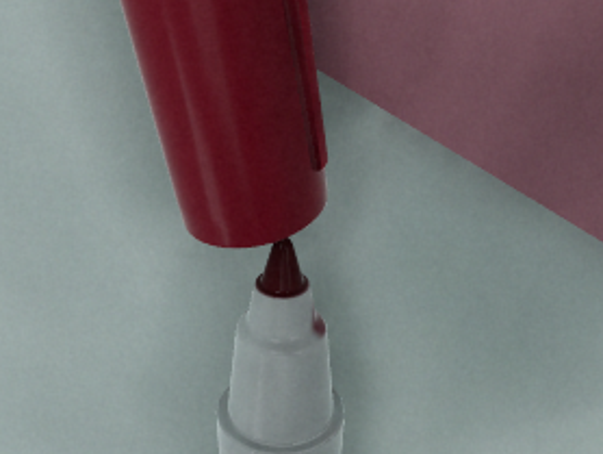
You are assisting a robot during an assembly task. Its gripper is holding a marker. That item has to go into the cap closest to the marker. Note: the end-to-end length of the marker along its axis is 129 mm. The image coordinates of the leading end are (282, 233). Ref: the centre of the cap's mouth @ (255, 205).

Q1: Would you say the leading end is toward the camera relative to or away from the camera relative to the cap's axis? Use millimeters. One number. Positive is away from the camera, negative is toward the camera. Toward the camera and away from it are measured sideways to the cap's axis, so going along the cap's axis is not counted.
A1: -3.3

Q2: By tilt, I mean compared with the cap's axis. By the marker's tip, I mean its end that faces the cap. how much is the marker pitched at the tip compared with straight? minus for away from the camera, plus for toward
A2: -2.7°

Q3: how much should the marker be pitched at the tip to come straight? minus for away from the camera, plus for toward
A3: +2.7°

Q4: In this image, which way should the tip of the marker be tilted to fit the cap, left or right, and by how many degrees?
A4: Left, 10.7 degrees

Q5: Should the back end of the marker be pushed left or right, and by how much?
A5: Right, 10.7°

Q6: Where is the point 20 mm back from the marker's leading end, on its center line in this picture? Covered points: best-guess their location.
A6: (280, 378)

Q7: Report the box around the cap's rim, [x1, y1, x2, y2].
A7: [192, 171, 319, 244]

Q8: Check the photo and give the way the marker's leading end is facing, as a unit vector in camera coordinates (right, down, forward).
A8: [0.01, -0.75, -0.66]

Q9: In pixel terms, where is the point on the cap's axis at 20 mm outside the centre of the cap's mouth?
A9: (286, 344)

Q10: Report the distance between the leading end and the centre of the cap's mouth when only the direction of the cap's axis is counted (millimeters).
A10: 1.9

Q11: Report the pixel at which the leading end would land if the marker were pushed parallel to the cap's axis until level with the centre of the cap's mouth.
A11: (279, 217)

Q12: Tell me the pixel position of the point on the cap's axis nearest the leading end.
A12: (258, 220)

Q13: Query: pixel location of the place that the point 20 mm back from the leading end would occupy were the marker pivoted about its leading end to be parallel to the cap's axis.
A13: (309, 368)
